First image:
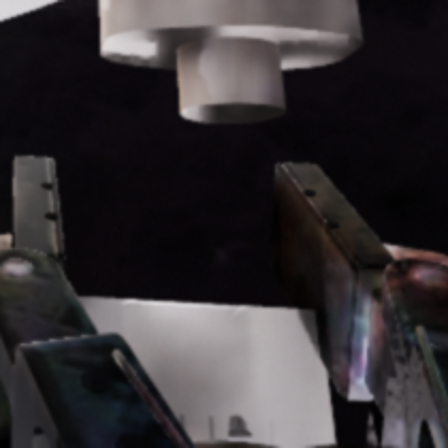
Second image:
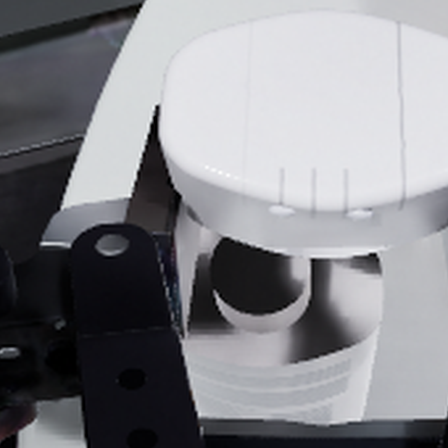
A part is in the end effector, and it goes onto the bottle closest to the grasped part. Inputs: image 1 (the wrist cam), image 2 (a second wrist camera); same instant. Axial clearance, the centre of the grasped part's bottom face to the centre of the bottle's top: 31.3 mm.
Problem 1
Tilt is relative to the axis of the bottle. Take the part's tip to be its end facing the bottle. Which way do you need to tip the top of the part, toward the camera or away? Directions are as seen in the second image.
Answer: away

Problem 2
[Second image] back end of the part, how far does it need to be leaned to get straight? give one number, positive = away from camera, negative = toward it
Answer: +2°

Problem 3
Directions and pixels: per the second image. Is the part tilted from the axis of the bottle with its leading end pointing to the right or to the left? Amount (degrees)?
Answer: 1° left

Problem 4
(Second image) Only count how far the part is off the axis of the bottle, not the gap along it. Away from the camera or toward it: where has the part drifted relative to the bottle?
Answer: Away from it

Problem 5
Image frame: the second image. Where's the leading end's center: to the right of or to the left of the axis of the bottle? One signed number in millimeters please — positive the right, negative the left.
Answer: +11.4

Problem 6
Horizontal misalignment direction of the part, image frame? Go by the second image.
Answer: right

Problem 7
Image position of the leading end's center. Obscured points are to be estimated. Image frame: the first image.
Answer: (174, 304)

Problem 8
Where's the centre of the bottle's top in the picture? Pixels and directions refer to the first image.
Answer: (232, 114)

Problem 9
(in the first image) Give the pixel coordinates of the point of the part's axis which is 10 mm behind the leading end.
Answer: (177, 369)

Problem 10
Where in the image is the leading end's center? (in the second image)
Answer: (323, 164)

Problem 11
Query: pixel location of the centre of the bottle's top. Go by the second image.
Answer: (259, 267)

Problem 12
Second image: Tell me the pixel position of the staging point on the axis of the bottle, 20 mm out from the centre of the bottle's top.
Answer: (253, 226)

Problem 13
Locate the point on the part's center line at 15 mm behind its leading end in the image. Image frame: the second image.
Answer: (326, 120)

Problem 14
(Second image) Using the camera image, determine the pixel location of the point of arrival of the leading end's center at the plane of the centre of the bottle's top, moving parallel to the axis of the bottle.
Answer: (321, 238)

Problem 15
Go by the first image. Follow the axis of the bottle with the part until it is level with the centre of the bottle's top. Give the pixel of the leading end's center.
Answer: (164, 119)
